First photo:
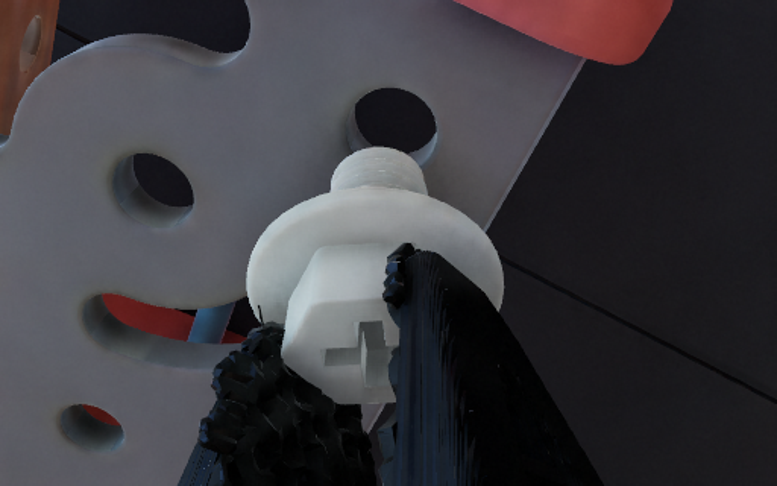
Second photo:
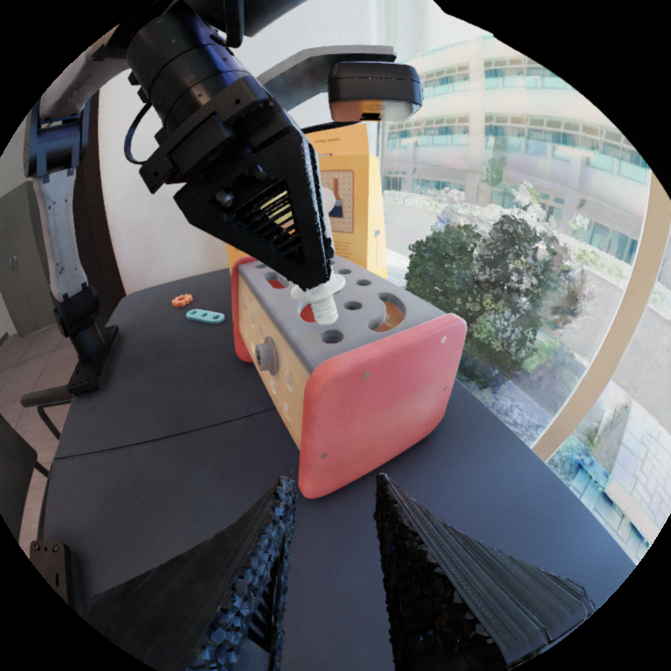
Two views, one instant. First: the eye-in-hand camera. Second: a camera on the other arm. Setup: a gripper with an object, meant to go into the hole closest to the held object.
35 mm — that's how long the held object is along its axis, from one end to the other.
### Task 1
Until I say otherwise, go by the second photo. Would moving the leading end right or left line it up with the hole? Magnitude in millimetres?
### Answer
Right, 2 mm
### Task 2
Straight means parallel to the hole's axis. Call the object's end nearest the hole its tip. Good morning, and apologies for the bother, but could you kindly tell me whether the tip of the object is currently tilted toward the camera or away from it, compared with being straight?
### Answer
Toward
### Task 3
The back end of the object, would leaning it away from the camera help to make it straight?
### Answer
No
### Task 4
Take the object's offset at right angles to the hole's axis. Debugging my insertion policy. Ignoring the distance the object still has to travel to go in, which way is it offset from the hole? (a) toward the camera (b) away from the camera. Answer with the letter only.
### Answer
b
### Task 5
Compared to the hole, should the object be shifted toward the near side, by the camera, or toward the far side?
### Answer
Toward the near side, 2 mm.
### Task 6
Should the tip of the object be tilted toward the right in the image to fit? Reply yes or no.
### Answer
no
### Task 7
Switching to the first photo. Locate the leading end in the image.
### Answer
(379, 177)
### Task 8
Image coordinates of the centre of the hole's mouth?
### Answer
(391, 133)
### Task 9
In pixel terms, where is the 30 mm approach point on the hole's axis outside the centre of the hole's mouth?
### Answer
(361, 216)
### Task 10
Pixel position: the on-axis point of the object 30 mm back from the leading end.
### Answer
(374, 320)
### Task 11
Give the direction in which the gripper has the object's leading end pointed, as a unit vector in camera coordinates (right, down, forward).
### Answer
[0.01, -0.68, 0.73]
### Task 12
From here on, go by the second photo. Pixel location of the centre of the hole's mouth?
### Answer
(331, 336)
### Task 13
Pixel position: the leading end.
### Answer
(328, 320)
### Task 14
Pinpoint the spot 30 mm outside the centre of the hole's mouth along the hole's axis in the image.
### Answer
(331, 295)
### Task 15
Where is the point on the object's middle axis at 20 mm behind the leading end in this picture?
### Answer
(320, 293)
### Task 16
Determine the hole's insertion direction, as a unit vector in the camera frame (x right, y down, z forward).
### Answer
[-0.01, 0.83, 0.56]
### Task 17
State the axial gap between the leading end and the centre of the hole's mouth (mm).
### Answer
10 mm
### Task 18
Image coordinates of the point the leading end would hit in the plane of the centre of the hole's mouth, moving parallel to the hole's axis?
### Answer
(328, 334)
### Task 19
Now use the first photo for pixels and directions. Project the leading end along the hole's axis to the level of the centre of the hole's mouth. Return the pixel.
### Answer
(388, 151)
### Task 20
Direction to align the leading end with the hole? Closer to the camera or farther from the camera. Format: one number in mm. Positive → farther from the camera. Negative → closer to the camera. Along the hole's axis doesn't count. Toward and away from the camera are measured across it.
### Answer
-3
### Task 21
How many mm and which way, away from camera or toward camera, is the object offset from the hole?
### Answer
3 mm away from the camera.
